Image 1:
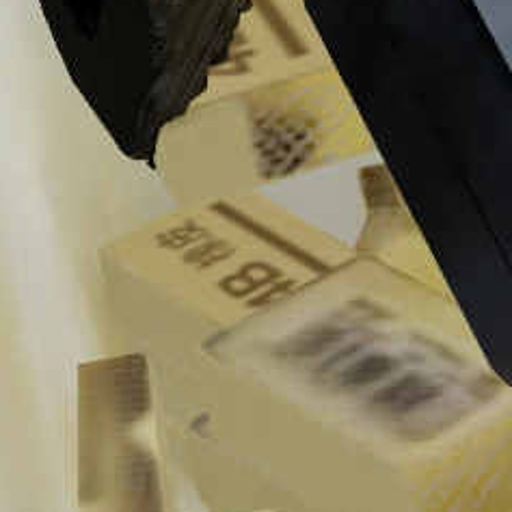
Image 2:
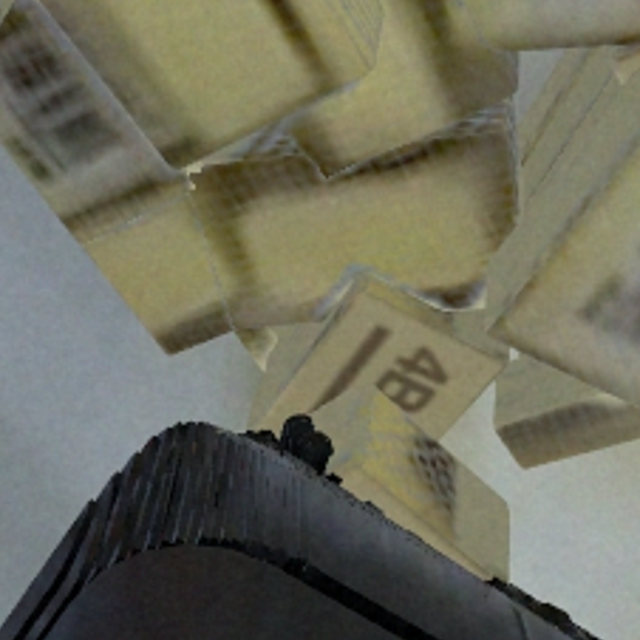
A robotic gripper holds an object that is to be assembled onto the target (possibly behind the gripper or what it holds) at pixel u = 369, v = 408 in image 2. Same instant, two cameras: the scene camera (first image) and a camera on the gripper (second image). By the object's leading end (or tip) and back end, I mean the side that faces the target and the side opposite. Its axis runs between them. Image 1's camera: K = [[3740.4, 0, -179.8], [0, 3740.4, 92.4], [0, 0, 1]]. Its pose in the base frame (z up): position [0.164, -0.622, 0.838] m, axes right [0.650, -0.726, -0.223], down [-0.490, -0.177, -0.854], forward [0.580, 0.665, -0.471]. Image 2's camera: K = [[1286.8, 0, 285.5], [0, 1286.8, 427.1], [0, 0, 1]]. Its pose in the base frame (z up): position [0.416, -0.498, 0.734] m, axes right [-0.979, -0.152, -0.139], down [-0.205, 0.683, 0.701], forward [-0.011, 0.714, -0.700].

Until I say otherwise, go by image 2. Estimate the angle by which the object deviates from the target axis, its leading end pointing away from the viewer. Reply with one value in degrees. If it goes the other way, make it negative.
0
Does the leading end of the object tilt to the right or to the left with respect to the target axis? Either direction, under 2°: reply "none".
none
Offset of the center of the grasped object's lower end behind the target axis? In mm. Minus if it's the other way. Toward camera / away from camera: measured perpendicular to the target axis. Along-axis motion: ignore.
0
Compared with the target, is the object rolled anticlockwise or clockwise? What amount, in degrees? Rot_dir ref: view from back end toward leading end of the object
clockwise, 18°
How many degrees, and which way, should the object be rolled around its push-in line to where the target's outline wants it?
18° counterclockwise.
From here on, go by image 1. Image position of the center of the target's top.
[240, 257]
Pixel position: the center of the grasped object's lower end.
[233, 110]
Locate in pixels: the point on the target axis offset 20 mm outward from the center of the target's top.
[205, 90]
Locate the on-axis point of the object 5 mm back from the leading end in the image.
[224, 67]
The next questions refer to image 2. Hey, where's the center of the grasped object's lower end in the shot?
[318, 510]
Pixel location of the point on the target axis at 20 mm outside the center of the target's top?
[350, 550]
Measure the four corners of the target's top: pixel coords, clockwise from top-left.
[358, 285], [515, 364], [378, 511], [238, 448]
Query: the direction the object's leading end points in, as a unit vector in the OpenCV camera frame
[0.13, -0.70, 0.71]
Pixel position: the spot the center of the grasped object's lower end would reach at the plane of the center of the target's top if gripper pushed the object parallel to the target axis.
[335, 402]
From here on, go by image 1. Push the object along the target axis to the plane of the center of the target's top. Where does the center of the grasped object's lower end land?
[259, 238]
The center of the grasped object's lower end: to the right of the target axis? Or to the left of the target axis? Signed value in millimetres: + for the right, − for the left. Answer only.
2
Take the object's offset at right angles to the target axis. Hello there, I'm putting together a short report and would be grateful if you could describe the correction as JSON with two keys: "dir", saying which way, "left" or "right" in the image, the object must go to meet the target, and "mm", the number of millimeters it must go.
{"dir": "left", "mm": 2}
